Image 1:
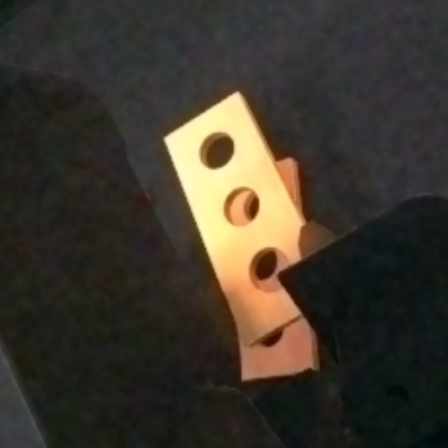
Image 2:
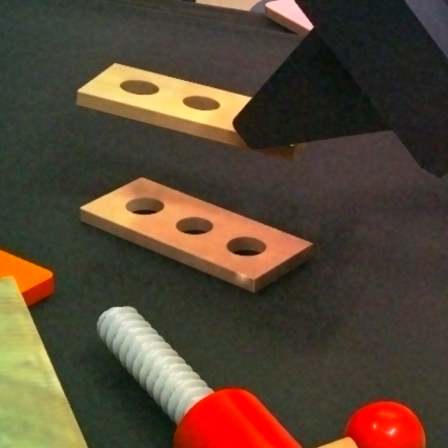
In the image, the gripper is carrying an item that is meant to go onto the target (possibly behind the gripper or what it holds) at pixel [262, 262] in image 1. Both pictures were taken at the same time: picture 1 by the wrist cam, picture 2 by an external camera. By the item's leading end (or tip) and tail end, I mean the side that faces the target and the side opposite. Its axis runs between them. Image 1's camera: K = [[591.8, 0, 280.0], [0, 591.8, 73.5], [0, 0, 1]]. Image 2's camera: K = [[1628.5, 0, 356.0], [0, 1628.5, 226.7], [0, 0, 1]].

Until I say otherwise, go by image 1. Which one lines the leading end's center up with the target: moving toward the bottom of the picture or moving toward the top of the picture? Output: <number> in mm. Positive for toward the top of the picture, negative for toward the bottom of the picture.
-12.7
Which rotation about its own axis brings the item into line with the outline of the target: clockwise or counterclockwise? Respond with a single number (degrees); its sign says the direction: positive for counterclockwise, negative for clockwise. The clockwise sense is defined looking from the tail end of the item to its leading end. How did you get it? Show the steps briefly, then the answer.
Across its leading end, its midline runs from (206, 234) to (288, 185)
Matched to the target, that would run from (203, 219) to (292, 200)
So it's rolled about 19° counterclockwise
So: -19
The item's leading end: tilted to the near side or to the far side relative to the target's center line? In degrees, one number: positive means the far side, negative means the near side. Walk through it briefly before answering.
Leading end at (247, 210)
10 mm back along its center line: (233, 202)
If it were straight, that would be at (230, 201)
The difference has a component of 3.1 px to the near side
At about 2.85 px/mm, that's 3.1 / 2.85 = 1.1 mm
Its tail end leans asin(1.1 / 10) = 6° that way, so its leading end points to the far side
So: 6
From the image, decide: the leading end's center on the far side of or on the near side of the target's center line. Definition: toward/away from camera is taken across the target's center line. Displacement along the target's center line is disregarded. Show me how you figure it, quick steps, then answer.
Image 1: leading end at (247, 210), target at (262, 262)
Image 2: leading end at (199, 117), target at (195, 225)
Let g be the gap along the axis, d the offset away from image 1's camera, and s the offset downward in image 1
s ≈ -12.7 mm
In image 1 it looks 10.0 mm out along the axis: 0.49 g + 0.87 d + 0.05 s = 10.0
In image 2 it looks 33.3 mm out along the axis: 0.88 g - 0.14 d - 0.45 s = 33.3
Solving: g = 30.6 mm, d = -5.0 mm
So: near side
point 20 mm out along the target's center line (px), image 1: (233, 250)
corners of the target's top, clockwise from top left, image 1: (221, 175), (292, 156), (315, 371), (229, 384)
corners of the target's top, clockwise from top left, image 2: (77, 207), (141, 175), (315, 243), (255, 280)
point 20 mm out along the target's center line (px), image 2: (195, 167)
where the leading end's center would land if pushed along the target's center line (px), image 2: (198, 205)
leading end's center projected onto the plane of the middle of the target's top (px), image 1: (289, 232)
